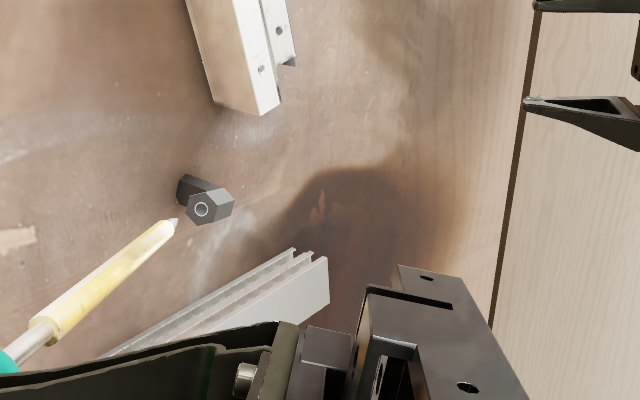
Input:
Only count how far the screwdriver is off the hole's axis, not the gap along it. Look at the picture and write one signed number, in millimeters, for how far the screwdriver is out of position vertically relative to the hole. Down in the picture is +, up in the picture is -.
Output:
+1.3 mm
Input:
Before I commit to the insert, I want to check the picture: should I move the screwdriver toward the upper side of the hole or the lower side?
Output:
Move it toward the upper side in the picture.
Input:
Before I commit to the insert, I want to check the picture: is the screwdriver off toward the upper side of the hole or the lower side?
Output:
It's off toward the lower side in the picture.
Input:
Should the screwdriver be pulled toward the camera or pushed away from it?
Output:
pulled
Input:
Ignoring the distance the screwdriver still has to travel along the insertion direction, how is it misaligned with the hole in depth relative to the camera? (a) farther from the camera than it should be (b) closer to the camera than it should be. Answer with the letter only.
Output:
a
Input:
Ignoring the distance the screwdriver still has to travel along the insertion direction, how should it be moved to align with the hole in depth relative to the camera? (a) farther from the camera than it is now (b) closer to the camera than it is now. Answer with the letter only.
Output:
b
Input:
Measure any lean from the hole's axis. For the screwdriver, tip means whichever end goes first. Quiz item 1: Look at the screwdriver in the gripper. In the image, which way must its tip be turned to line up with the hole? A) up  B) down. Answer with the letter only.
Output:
B
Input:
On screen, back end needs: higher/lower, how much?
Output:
Higher, 6°
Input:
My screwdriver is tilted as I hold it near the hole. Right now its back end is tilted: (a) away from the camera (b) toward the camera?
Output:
b
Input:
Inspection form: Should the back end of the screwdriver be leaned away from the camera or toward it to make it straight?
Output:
The back end should be leaned 9° away from the camera.
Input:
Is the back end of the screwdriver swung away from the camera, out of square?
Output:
No
